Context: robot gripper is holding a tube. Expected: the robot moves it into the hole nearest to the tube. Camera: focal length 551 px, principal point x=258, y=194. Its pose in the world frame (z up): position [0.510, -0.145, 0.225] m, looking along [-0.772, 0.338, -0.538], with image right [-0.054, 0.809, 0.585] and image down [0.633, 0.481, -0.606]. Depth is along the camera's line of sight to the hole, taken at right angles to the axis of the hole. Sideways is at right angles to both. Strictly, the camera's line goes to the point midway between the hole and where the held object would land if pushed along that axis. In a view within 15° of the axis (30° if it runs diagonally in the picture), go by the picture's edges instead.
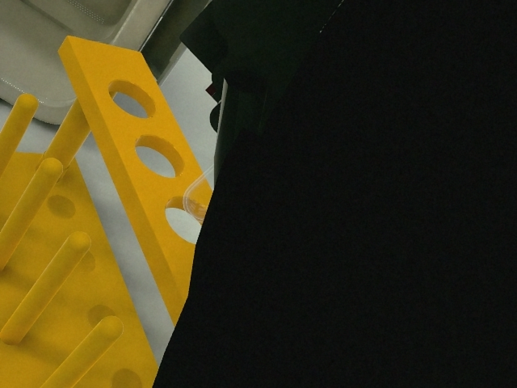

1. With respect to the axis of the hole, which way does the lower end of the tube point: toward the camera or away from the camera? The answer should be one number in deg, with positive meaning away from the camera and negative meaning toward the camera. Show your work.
If it were straight, the tube would be seen about 51° from end-on
It's seen about 67° from end-on
Its rear end leans 67 - 51 = 16° away from the camera, so its lower end points toward the camera
=> -16

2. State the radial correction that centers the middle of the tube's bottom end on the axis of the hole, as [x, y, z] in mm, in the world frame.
[-9.3, 5.1, 0.0]

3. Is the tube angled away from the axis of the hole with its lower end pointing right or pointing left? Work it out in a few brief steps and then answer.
Lower end at x=189, y=214
10 mm back along its center line: x=209, y=196
If it were straight, that would be at x=204, y=197
The difference has a component of 3.0 px right
At about 2.88 px/mm, that's 3.0 / 2.88 = 1.0 mm
Its rear end leans asin(1.0 / 10) = 6° that way, so its lower end points left
=> left

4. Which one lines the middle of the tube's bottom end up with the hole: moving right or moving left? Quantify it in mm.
1.8 mm right

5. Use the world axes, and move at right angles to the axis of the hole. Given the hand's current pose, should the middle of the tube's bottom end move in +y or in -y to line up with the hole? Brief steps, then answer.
Move right ≈ 1.8 mm, along [0.33, 0.94, 0.00]
Move away from the camera ≈ 10.4 mm, along [-0.94, 0.33, 0.00]
y: 1.8 × 0.94 + 10.4 × 0.33 = 5.1 mm
=> +y

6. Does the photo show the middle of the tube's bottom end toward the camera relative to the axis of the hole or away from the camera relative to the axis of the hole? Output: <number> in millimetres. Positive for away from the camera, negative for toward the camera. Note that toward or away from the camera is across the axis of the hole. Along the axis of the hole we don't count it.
-10.4

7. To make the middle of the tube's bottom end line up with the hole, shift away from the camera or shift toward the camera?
away

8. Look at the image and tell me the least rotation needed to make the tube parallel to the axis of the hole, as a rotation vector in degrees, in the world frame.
[11, 13, 0]

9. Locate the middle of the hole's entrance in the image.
x=191, y=219

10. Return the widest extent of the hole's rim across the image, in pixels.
58

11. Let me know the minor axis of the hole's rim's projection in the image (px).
37

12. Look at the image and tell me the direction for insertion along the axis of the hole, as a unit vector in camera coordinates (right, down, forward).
[-0.59, 0.61, 0.54]

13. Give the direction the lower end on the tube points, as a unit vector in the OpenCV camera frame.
[-0.72, 0.63, 0.28]

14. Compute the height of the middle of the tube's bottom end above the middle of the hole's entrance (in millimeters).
9.8

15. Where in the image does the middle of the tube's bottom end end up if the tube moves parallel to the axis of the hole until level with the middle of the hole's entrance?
x=175, y=230
